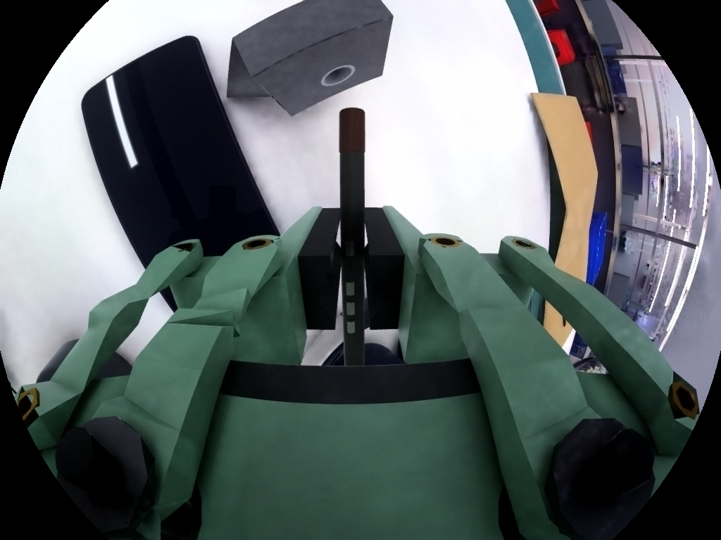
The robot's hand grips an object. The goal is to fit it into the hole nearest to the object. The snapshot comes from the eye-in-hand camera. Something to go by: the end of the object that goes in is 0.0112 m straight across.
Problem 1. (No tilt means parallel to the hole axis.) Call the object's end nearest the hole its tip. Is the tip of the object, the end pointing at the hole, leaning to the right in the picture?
Yes

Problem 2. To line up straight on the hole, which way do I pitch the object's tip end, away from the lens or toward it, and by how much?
Toward the lens, 5°

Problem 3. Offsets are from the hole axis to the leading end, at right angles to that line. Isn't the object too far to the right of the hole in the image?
No

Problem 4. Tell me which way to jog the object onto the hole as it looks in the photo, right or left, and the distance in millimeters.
Right, 2.2 millimeters
